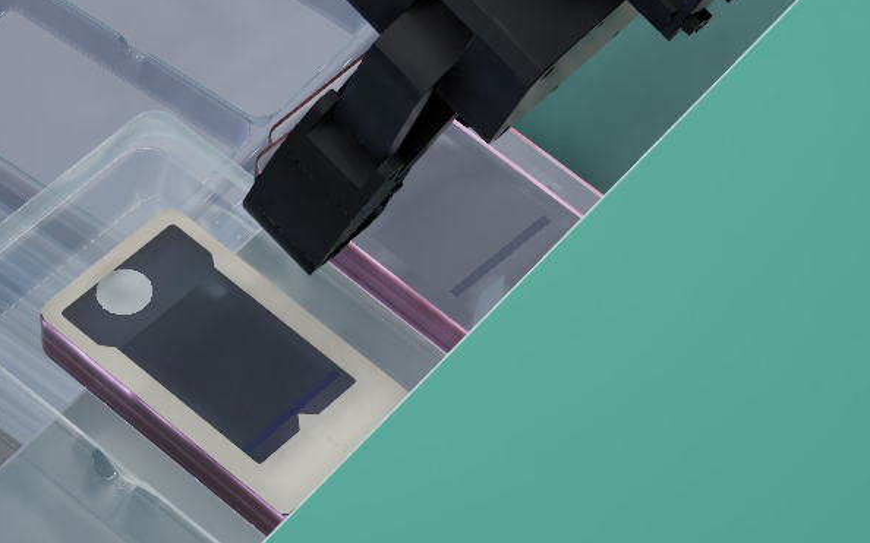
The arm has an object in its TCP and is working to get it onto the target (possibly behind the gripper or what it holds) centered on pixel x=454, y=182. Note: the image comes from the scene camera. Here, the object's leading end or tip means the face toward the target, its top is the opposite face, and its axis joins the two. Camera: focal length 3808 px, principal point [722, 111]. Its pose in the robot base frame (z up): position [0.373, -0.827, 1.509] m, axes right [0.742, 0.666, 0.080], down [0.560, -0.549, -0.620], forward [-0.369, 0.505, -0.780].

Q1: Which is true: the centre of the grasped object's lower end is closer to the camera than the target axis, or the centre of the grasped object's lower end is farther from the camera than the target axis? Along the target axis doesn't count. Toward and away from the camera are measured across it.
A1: Closer

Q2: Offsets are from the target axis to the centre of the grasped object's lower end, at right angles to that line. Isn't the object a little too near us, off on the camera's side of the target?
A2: Yes

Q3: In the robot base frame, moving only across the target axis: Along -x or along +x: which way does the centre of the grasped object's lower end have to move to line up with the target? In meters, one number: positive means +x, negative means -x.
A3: -0.0178

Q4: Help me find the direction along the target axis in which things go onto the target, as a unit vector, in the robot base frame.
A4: [0.00, 0.00, -1.00]

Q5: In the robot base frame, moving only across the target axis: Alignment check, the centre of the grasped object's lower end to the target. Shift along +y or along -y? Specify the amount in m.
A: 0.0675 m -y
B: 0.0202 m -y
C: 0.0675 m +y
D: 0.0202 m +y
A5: D

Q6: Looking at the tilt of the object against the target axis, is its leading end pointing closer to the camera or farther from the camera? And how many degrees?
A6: Closer, 2°

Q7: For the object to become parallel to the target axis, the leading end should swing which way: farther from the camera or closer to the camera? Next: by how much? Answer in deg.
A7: Farther, 2°

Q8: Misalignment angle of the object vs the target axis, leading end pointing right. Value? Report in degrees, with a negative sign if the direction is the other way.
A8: +1
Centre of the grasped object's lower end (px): [450, 253]
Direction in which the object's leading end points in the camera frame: [-0.06, 0.65, 0.76]
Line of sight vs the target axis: 37°
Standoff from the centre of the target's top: 0.0025 m
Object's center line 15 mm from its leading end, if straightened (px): [451, 221]
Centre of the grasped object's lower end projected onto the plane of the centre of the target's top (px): [449, 259]
